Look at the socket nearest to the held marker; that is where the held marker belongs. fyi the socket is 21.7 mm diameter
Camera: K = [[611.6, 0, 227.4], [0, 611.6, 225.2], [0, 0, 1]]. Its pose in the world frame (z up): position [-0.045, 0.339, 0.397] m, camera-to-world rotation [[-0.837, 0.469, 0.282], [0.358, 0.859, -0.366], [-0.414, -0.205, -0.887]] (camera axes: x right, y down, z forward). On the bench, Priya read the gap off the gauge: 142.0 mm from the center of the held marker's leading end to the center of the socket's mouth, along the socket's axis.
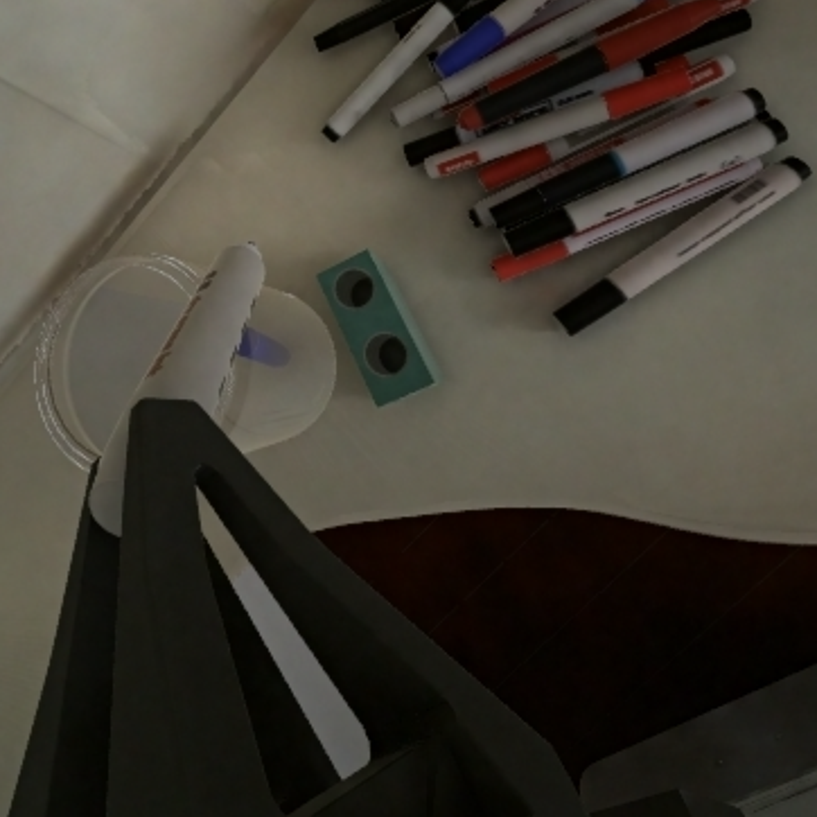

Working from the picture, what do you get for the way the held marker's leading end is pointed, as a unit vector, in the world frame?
[-0.07, -0.55, -0.84]
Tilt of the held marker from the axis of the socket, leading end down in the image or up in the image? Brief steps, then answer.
Leading end at (251, 244)
50 mm back along its center line: (221, 307)
If it were straight, that would be at (185, 213)
The difference has a component of 91.8 px down in the image
At about 3.47 px/mm, that's 91.8 / 3.47 = 26.5 mm
Its tail end leans asin(26.5 / 50) = 32° that way, so its leading end points up in the image
=> up
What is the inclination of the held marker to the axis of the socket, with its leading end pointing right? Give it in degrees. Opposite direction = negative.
-9
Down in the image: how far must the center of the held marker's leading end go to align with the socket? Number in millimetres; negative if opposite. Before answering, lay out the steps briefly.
Leading end at (251, 244), socket at (354, 288)
Gap along the axis ≈ 142.0 mm
Pushed straight in, it lands at (347, 289)
Its miss has a component of 0.1 px down in the image
Scale that way ≈ 1.77 px/mm
Offset = 0.1 / 1.77 = 0.1 mm
=> -0.1
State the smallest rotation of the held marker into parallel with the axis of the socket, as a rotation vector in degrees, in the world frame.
[33, -4, 0]
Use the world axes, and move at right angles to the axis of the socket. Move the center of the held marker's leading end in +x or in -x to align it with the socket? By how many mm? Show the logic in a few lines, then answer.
Move right ≈ 3.9 mm, along [-0.92, 0.39, 0.00]
Move down in the image ≈ 0.0 mm, along [0.39, 0.92, 0.00]
x: 3.9 × -0.92 + 0.0 × 0.39 = -3.6 mm
=> -x, 3.6 mm
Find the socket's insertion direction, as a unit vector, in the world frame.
[0.00, 0.00, -1.00]
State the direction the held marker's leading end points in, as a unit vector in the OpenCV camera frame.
[0.21, -0.33, 0.92]
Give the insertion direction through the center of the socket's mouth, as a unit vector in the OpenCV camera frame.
[0.41, 0.21, 0.89]
